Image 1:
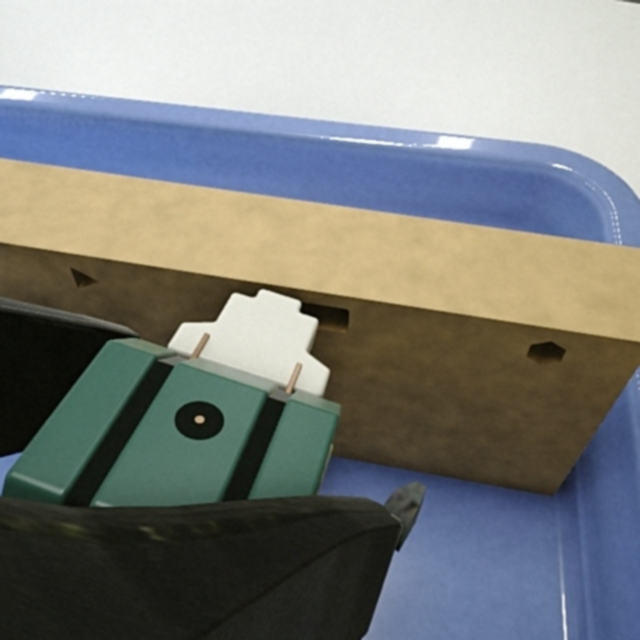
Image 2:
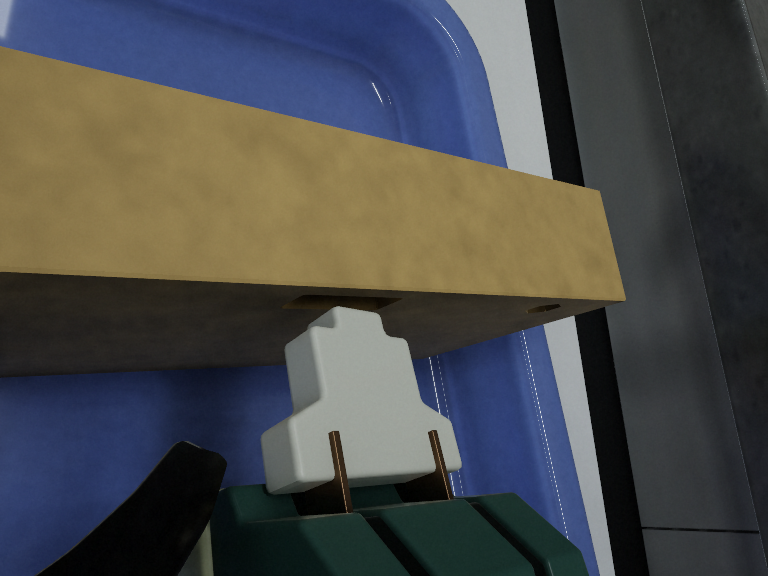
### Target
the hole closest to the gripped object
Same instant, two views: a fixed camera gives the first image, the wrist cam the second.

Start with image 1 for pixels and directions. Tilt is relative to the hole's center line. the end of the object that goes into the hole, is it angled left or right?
right
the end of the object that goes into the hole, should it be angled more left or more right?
left
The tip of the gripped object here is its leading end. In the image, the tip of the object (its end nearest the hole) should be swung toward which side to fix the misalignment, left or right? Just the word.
left
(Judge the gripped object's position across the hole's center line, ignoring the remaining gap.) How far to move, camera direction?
6 mm away from the camera.
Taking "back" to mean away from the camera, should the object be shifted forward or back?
back
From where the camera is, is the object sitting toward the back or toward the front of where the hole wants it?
front
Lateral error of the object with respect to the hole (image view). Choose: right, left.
Left
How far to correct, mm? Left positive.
-6 mm
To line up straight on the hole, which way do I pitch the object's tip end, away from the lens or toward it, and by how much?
Toward the lens, 11°
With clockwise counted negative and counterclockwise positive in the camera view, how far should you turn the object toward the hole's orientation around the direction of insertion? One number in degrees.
+8°
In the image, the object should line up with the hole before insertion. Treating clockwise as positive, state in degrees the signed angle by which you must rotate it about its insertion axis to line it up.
-8°
